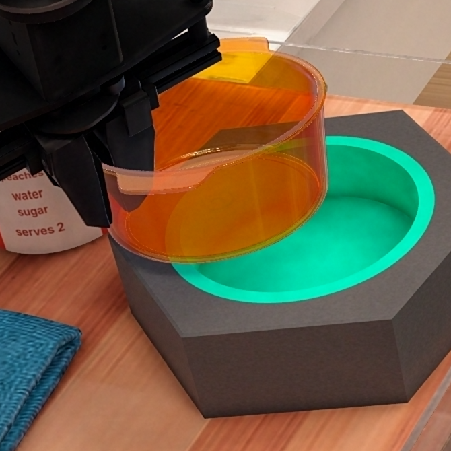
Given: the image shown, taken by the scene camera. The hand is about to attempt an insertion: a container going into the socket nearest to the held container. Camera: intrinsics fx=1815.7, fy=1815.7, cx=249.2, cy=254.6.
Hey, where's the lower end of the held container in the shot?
(218, 206)
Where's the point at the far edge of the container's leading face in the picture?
(208, 155)
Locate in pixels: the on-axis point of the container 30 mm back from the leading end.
(202, 131)
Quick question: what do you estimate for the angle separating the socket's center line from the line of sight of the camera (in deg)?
54.1°
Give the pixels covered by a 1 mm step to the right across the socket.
2.9
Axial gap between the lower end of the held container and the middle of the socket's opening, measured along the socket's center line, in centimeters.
0.39 cm
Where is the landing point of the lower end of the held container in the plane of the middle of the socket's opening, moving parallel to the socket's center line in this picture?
(221, 215)
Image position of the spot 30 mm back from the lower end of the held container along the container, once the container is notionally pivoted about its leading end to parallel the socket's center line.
(200, 135)
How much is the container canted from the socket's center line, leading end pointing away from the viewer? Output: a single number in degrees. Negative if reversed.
-5.3
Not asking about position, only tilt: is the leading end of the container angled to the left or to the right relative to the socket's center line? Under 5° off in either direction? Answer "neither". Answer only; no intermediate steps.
neither
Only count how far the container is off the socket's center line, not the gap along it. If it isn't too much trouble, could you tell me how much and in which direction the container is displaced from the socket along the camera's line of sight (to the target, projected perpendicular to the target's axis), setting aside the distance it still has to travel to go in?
10.5 mm away from the camera
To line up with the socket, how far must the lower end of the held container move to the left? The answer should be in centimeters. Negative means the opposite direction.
-2.61
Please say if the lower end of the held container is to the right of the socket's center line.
No
